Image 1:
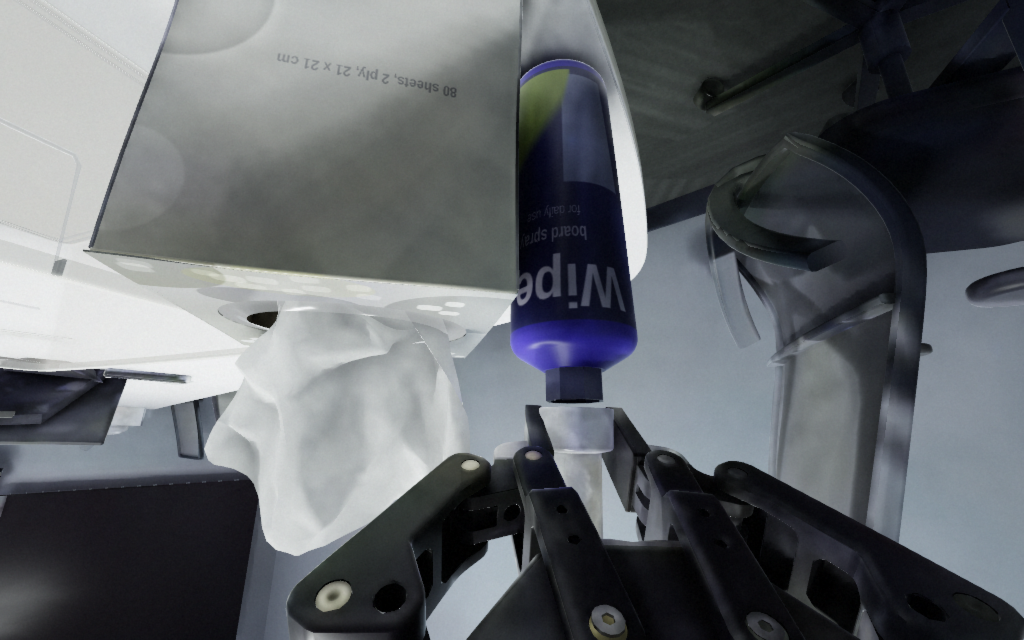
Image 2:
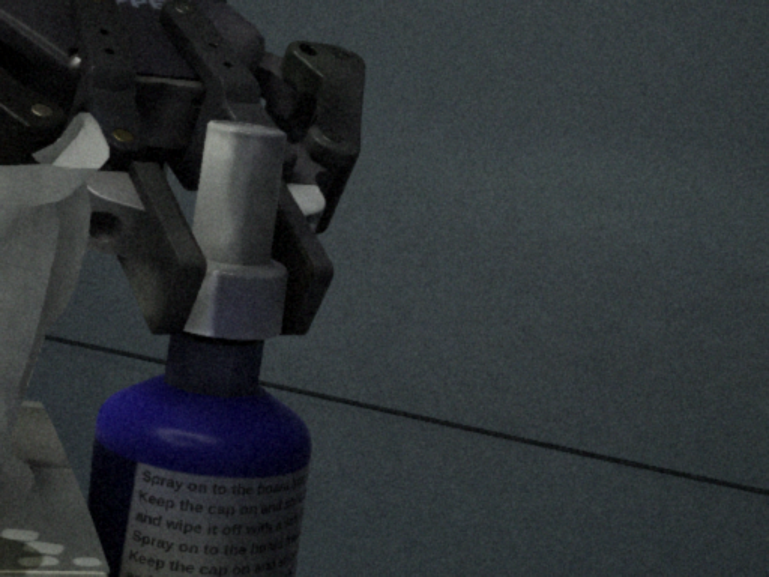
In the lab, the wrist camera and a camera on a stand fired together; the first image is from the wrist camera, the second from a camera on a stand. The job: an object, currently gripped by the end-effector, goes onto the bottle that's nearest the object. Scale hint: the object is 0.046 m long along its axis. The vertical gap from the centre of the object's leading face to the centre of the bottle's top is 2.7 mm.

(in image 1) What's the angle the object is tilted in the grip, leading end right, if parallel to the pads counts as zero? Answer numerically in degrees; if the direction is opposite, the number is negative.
0
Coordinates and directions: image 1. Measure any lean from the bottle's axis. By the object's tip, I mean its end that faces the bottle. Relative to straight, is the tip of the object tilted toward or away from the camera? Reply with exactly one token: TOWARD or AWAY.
TOWARD
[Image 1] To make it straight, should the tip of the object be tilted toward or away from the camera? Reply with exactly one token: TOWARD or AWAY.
AWAY
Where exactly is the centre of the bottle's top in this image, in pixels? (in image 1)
x=575, y=401
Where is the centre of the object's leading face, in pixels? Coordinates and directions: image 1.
x=575, y=408
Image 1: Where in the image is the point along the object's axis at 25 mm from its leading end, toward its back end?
x=576, y=476
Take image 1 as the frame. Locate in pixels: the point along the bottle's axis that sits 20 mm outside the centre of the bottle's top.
x=577, y=455
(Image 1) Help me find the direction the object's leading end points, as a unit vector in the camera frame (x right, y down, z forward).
[0.02, -0.97, 0.24]
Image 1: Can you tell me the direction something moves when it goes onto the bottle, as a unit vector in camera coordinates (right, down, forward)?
[0.00, -0.96, 0.28]
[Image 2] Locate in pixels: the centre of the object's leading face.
x=220, y=323
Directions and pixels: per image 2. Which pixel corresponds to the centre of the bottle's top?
x=218, y=335
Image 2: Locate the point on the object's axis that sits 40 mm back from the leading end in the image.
x=244, y=154
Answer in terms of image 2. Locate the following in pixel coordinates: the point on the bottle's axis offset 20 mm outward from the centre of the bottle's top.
x=230, y=251
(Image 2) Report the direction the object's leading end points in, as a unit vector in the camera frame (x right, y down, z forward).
[-0.16, 0.97, 0.20]
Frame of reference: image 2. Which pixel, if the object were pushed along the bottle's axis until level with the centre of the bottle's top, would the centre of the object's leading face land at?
x=218, y=335
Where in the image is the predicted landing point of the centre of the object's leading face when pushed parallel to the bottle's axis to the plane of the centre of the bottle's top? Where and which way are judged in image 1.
x=575, y=401
